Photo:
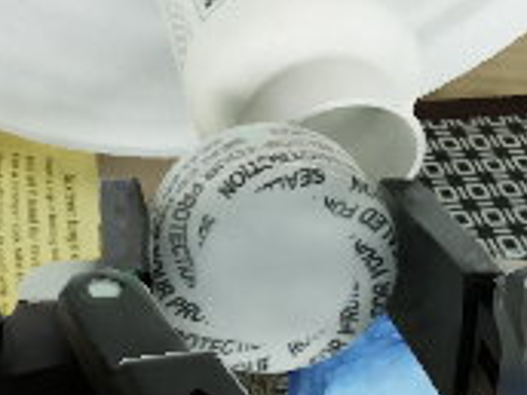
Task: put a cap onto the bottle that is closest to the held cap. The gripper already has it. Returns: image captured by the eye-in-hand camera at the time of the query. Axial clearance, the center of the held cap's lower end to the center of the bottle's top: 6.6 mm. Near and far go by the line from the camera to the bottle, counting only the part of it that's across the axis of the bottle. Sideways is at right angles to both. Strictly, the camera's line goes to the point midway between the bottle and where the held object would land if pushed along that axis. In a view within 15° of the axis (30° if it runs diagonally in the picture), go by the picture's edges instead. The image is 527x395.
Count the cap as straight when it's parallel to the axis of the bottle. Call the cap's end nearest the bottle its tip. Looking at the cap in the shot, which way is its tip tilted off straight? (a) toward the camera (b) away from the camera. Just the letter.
b
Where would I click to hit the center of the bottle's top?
[338, 165]
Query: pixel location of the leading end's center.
[260, 220]
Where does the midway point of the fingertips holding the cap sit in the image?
[252, 224]
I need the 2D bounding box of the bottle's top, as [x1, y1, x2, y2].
[251, 99, 425, 226]
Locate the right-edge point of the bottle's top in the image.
[425, 135]
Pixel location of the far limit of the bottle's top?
[357, 219]
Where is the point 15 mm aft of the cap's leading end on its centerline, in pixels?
[276, 266]
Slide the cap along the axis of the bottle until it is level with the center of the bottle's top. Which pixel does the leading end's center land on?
[251, 193]
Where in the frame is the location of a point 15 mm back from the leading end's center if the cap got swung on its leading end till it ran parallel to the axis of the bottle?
[283, 289]
